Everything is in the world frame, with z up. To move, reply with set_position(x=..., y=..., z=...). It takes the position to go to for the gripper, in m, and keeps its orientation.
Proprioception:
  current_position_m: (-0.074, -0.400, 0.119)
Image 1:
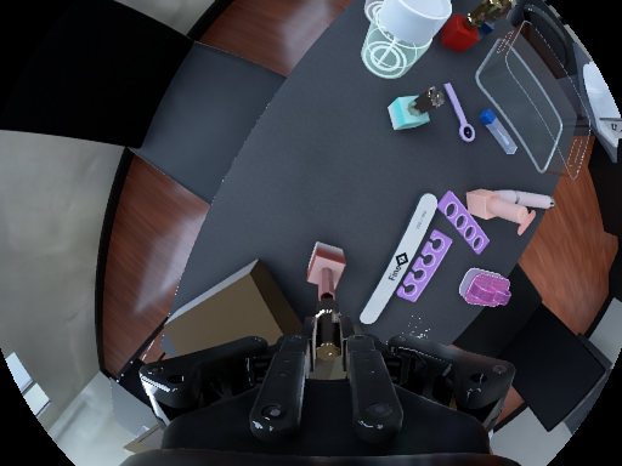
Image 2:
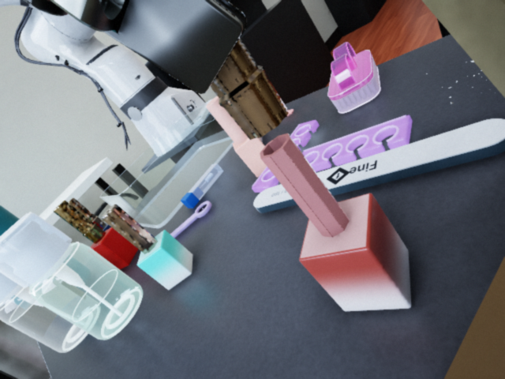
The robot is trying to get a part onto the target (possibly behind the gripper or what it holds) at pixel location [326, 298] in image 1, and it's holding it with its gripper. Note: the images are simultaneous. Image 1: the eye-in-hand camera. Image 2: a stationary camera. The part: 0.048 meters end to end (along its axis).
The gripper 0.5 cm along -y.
set_position(x=-0.074, y=-0.405, z=0.119)

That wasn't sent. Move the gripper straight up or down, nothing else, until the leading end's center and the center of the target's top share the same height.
set_position(x=-0.074, y=-0.400, z=0.111)
